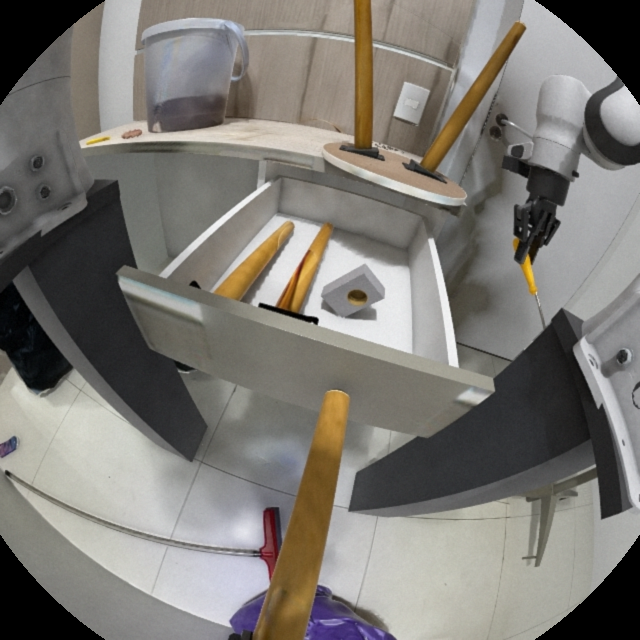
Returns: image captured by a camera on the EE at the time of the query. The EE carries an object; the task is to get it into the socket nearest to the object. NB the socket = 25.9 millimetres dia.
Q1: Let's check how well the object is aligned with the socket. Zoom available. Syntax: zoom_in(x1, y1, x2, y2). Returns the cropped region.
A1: zoom_in(230, 220, 530, 520)
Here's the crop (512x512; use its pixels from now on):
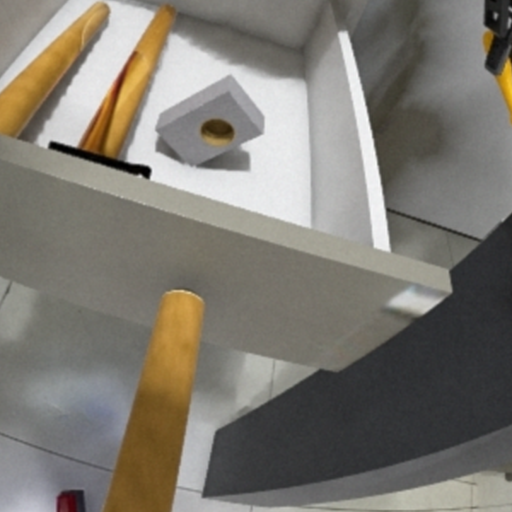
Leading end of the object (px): (184, 294)
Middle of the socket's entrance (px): (217, 132)
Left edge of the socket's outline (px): (200, 129)
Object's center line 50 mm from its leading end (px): (167, 379)
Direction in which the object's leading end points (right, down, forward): [0.19, -0.63, 0.75]
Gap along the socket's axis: 148.7 mm
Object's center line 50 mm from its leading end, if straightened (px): (164, 382)
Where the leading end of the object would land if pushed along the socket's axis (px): (218, 119)
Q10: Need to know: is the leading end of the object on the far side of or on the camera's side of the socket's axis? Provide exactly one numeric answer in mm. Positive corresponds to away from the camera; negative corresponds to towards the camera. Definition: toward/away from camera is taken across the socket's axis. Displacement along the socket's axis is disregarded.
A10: -12.7
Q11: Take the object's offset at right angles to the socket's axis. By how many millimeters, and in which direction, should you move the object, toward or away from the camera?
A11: 12.7 mm away from the camera
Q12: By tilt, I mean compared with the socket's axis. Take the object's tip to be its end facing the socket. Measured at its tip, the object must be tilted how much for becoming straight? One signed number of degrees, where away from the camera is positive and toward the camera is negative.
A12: -6°
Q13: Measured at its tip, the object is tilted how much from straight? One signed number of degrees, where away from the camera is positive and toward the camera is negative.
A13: +6°
